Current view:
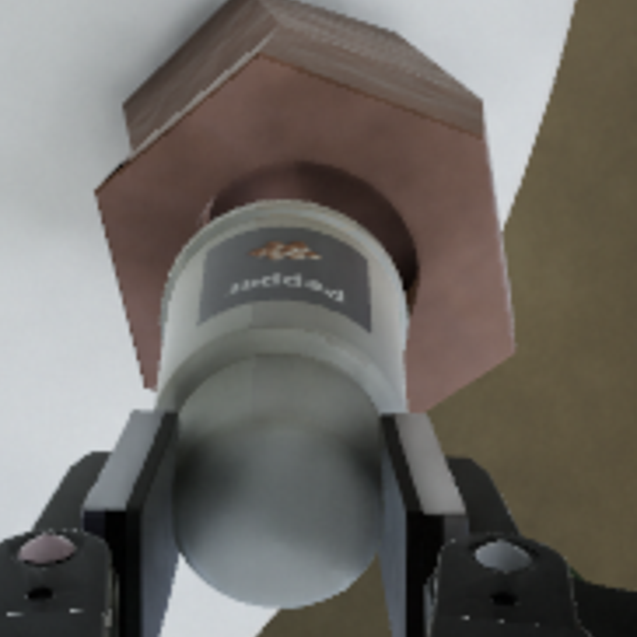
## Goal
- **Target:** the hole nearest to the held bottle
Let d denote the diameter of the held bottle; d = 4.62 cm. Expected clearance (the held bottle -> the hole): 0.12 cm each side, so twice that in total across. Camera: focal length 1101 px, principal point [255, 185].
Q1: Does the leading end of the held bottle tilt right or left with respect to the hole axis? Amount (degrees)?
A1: Left, 7 degrees
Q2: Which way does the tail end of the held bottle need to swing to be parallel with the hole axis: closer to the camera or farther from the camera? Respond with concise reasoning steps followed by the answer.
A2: Leading end at [283, 314]
50 mm back along its center line: [279, 442]
If it were straight, that would be at [232, 459]
The difference has a component of 30.5 px closer to the camera
At about 5.74 px/mm, that's 30.5 / 5.74 = 5.3 mm
Its tail end leans asin(5.3 / 50) = 6° that way, so its leading end points farther from the camera
=> Farther
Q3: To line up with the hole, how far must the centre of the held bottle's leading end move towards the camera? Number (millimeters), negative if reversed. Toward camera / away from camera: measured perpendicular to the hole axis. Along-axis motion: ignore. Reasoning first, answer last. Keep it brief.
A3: Leading end at [283, 314], hole at [302, 271]
Gap along the axis ≈ 21.9 mm
Pushed straight in, it lands at [300, 269]
Its miss has a component of 1.3 px closer to the camera
Scale that way ≈ 4.34 px/mm
Offset = 1.3 / 4.34 = 0.3 mm
=> -0.3
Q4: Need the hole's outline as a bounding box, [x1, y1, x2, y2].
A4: [189, 161, 418, 374]
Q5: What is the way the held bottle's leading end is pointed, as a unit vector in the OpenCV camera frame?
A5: [0.04, -0.26, 0.96]
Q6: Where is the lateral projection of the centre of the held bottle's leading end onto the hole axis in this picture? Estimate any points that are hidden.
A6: [286, 317]
